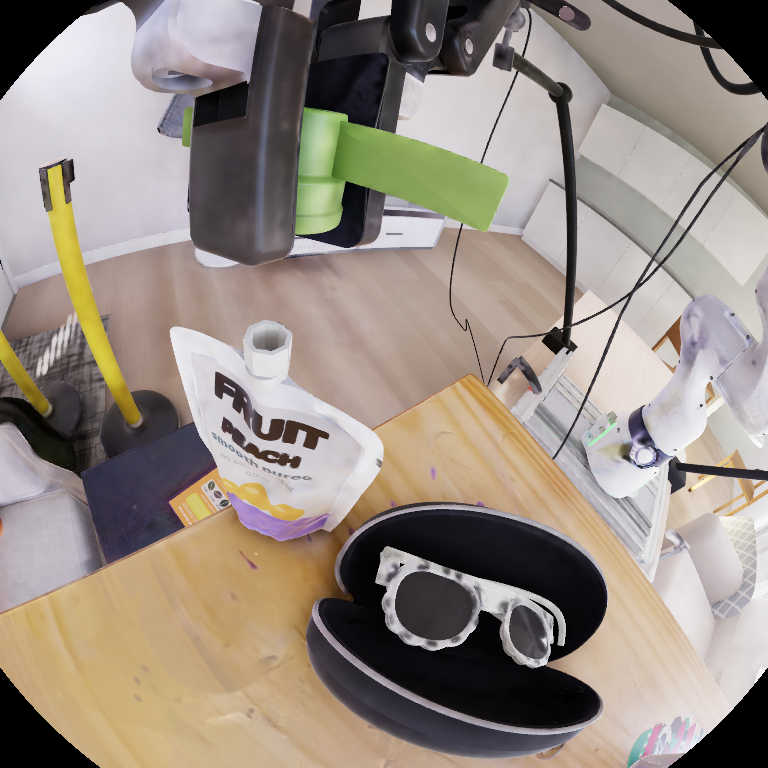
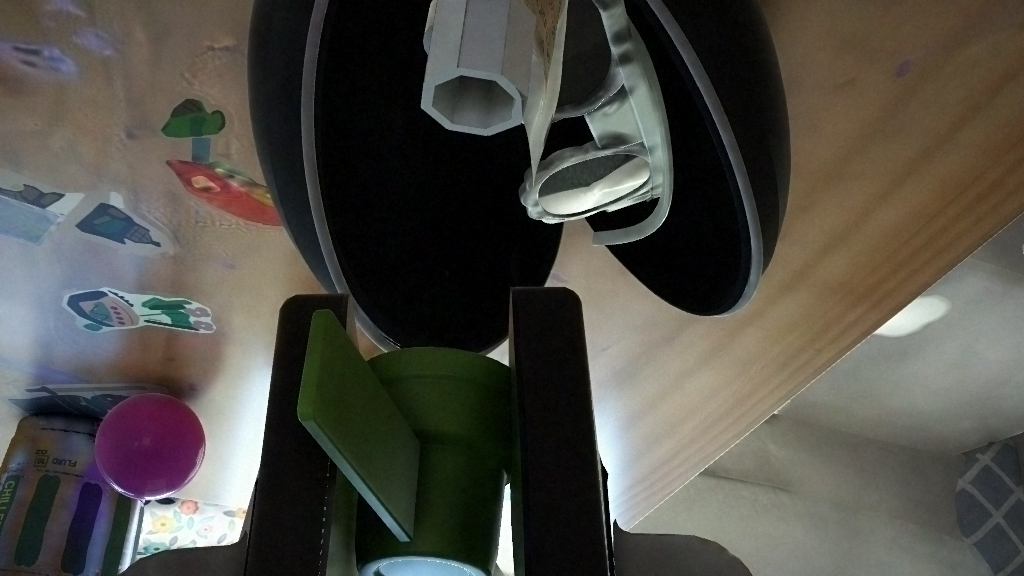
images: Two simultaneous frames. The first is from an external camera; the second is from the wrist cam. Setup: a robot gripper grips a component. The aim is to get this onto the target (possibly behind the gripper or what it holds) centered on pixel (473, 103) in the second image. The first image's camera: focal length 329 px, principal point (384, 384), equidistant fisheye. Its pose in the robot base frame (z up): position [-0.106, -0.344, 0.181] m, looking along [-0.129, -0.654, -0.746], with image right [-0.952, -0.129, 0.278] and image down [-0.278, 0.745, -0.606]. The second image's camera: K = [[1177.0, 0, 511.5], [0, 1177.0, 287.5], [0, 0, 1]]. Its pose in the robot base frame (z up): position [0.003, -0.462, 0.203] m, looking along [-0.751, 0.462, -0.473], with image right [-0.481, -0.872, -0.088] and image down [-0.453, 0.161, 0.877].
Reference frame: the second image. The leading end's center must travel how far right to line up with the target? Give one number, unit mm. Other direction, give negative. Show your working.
Leading end at (440, 386), target at (473, 103)
Gap along the axis ≈ 33.4 mm
Pushed straight on, it lands at (474, 121)
Its miss has a component of 2.8 px right
Scale that way ≈ 8.76 px/mm
Offset = 2.8 / 8.76 = 0.3 mm
Answer: -0.3
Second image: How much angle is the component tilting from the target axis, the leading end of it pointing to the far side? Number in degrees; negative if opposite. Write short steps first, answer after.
If it were straight, the component would be seen about 67° from end-on
It's seen about 63° from end-on
Its tail end leans 67 - 63 = 4° to the near side, so its leading end points to the far side
Answer: 4
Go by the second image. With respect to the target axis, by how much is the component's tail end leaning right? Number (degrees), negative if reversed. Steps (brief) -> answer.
Leading end at (440, 386)
10 mm back along its center line: (431, 477)
If it were straight, that would be at (428, 479)
The difference has a component of 2.7 px right
At about 10.22 px/mm, that's 2.7 / 10.22 = 0.3 mm
Its tail end leans asin(0.3 / 10) = 2° that way, so its leading end points left
Answer: 2
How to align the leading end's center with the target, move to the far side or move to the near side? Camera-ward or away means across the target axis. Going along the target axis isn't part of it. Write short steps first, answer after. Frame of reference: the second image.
The second image: leading end at (440, 386), target at (473, 103)
The first image: leading end at (290, 216), target at (268, 336)
Let g be the gap along the axis, d the offset away from the second image's camera, and s the offset to the right in the second image
s ≈ 0.3 mm
In the second image it looks 28.8 mm out along the axis: 0.8 g + 0.6 d = 28.8
In the first image it looks 21.9 mm out along the axis: 0.71 g - 0.58 d + 0.4 s = 21.9
Solving: g = 33.5 mm, d = 3.4 mm
Answer: Near side
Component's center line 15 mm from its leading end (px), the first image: (302, 136)
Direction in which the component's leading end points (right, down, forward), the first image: [-0.25, 0.66, 0.71]
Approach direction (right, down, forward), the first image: [-0.28, 0.61, 0.75]
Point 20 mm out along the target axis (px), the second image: (454, 256)
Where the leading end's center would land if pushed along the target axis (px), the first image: (276, 344)
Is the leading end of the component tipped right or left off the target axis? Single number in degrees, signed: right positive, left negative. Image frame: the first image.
1
